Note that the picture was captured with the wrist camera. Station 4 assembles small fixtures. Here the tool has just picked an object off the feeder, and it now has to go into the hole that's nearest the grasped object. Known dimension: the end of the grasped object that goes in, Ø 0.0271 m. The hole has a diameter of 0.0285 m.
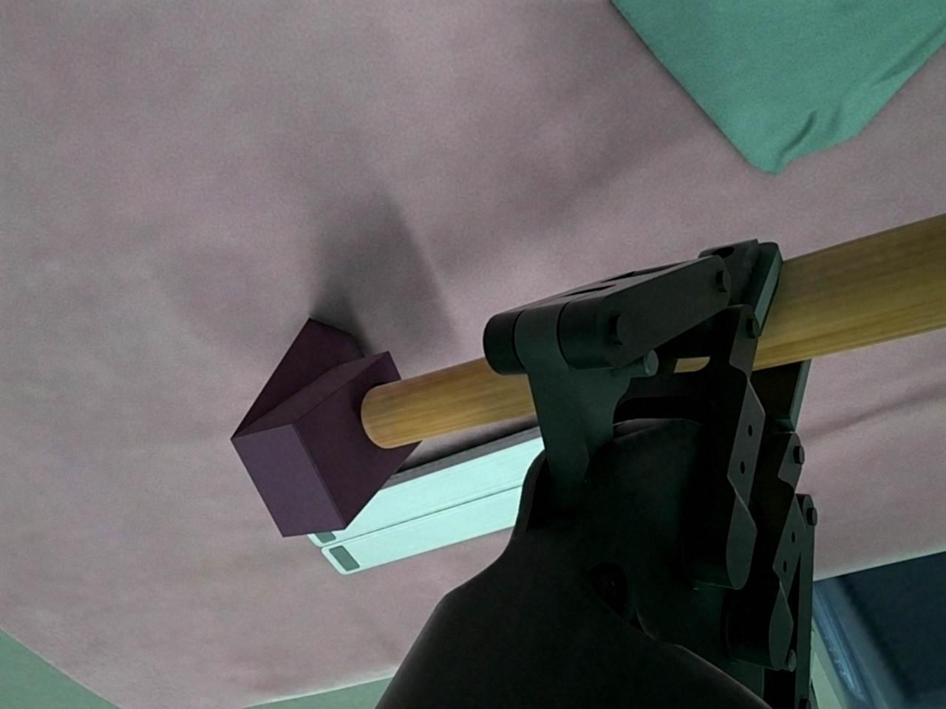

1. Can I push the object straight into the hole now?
No. Tilt the object's rear end 3° to the far side, pivoting on its leading end. Move the object 2.1 mm toward the top of the picture and 13.8 mm to the far side. Then push it straight in.
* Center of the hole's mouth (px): (385, 412)
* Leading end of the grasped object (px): (381, 417)
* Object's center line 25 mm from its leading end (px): (426, 406)
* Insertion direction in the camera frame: [-0.86, 0.23, 0.46]
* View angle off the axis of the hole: 53°
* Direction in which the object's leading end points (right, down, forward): [-0.83, 0.25, 0.50]
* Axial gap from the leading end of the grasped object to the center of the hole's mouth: 7.3 mm
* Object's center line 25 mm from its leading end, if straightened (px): (428, 407)
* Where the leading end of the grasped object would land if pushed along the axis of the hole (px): (367, 420)
